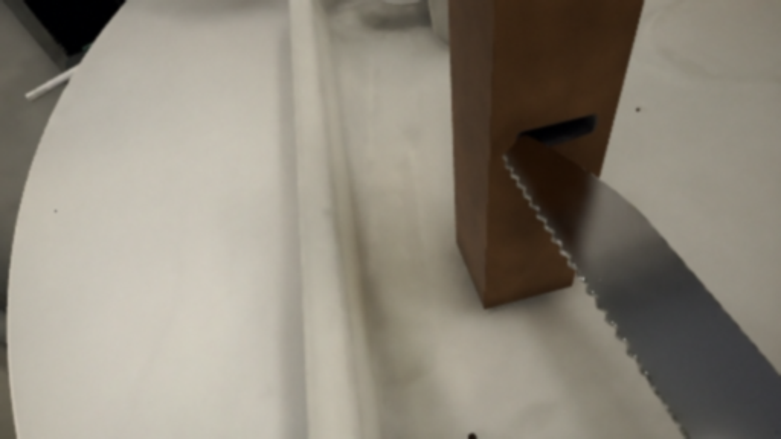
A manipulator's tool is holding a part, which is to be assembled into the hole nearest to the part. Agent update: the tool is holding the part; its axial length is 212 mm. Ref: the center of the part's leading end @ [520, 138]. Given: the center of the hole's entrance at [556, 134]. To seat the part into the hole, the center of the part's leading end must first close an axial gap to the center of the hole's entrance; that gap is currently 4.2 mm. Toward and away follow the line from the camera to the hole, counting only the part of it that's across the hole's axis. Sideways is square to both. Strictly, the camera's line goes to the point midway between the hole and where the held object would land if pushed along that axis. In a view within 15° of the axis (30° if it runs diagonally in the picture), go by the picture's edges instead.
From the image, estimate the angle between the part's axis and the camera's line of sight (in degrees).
50°
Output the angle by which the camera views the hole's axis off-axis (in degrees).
48°
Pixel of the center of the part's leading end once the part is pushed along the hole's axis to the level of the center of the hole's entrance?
[512, 126]
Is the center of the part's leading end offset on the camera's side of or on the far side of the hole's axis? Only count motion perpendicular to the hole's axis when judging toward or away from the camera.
Camera's side
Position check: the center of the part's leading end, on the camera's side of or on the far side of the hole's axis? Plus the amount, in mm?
Camera's side, 9.8 mm
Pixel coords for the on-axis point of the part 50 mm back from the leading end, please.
[672, 345]
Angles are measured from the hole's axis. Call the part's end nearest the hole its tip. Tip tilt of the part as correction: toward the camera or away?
As correction, the tip should be tilted 3° away from the camera.
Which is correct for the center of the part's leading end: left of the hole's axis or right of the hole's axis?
Left
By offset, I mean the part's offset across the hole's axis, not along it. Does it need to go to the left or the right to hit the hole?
right
